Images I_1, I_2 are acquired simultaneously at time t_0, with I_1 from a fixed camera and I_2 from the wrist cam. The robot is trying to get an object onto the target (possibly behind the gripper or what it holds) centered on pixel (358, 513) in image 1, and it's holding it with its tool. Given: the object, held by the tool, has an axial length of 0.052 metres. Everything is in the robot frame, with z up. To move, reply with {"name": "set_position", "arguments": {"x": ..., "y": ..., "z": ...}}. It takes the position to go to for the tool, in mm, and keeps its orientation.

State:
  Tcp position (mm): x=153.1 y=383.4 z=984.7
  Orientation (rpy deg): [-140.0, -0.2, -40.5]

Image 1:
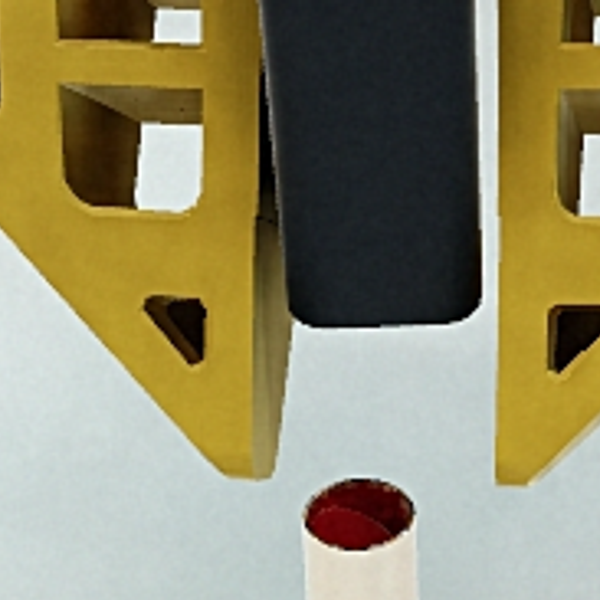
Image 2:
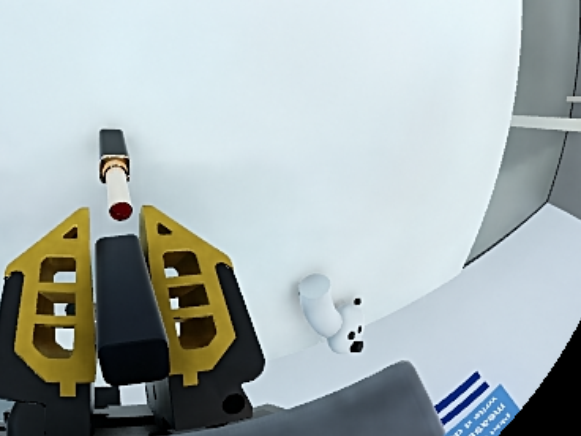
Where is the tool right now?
x=153.1 y=383.4 z=984.7

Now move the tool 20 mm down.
{"name": "set_position", "arguments": {"x": 153.1, "y": 383.4, "z": 964.7}}
